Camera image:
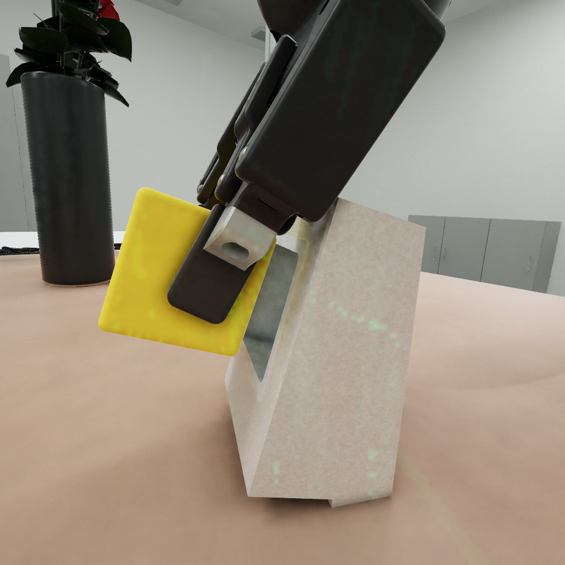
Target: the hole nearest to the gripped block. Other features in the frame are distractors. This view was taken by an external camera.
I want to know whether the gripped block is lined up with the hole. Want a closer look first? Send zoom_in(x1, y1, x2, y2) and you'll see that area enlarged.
zoom_in(70, 190, 350, 470)
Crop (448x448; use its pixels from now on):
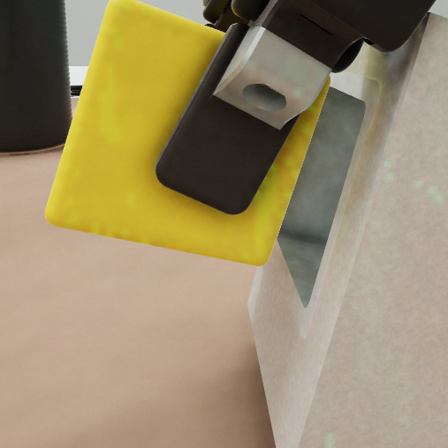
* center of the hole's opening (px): (312, 180)
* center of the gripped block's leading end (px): (277, 151)
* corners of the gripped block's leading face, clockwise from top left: (284, 61), (336, 75), (268, 270), (235, 206)
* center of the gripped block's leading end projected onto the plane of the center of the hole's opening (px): (313, 160)

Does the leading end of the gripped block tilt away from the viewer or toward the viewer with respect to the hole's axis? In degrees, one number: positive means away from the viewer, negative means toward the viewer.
5

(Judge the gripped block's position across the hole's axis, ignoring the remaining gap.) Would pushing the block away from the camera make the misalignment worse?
Yes

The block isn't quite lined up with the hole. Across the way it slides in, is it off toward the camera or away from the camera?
away

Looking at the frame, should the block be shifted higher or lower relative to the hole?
Lower

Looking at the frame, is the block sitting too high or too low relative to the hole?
Too high
